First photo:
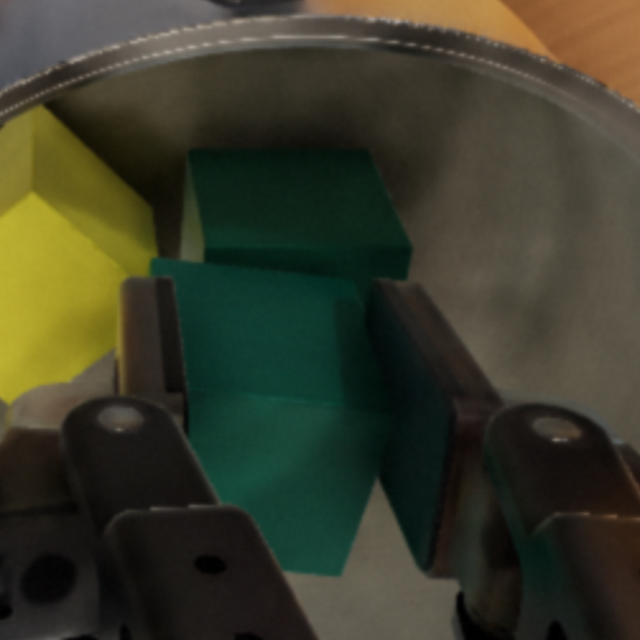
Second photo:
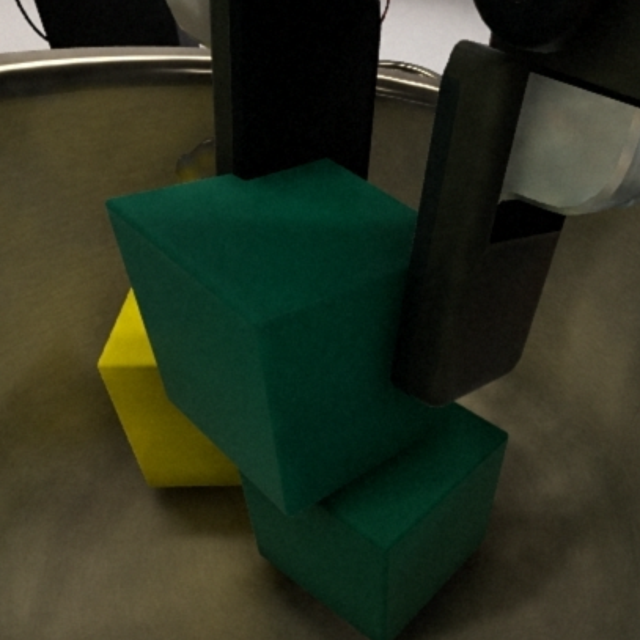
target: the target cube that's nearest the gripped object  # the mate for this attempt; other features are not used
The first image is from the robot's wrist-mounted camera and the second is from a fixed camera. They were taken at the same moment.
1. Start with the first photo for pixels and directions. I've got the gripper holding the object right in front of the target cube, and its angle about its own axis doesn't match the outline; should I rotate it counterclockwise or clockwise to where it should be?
Rotate it 7° counterclockwise.

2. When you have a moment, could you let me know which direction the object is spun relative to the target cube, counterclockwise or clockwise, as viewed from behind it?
Clockwise

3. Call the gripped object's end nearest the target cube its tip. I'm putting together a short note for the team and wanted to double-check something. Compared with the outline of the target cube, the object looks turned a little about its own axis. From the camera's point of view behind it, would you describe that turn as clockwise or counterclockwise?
Clockwise

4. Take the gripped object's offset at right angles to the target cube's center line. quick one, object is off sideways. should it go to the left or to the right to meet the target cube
to the right

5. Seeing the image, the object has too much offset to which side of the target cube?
The left

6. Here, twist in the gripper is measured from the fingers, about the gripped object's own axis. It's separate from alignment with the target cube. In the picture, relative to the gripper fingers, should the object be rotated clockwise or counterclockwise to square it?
It should be rotated counterclockwise.

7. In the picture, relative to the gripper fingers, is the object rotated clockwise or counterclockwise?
It's rotated clockwise.
